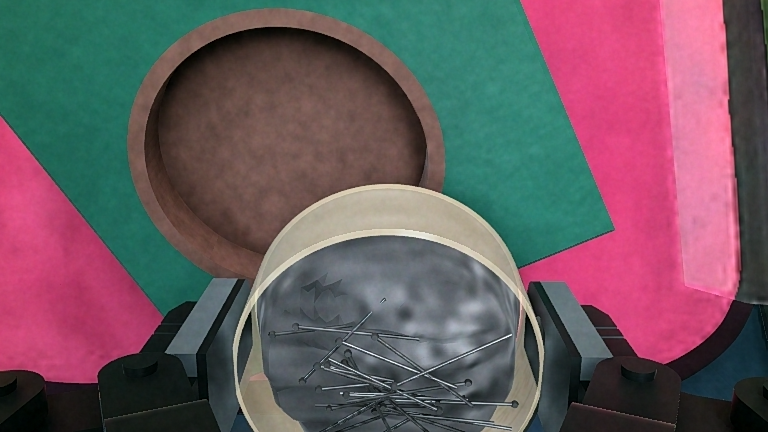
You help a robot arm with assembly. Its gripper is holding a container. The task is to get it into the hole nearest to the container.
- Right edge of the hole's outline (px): (426, 185)

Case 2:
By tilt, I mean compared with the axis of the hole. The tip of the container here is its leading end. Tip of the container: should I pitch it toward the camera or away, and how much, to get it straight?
Toward, 8°

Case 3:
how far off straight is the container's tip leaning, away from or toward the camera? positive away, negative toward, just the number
+8°

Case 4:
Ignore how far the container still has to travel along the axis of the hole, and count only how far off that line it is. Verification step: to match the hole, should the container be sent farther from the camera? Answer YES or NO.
NO

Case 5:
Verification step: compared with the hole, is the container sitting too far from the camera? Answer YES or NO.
YES

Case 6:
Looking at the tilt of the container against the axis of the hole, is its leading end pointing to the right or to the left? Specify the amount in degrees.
Right, 1°
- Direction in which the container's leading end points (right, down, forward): [0.01, -0.36, 0.93]
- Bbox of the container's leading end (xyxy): [254, 183, 522, 420]
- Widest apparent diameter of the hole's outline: 286 px
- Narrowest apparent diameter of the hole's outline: 254 px
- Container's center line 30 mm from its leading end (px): (388, 390)
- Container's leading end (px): (388, 309)
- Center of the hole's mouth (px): (287, 167)
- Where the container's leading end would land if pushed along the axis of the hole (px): (388, 279)
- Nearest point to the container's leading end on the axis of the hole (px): (279, 193)
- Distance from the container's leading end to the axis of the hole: 35.7 mm
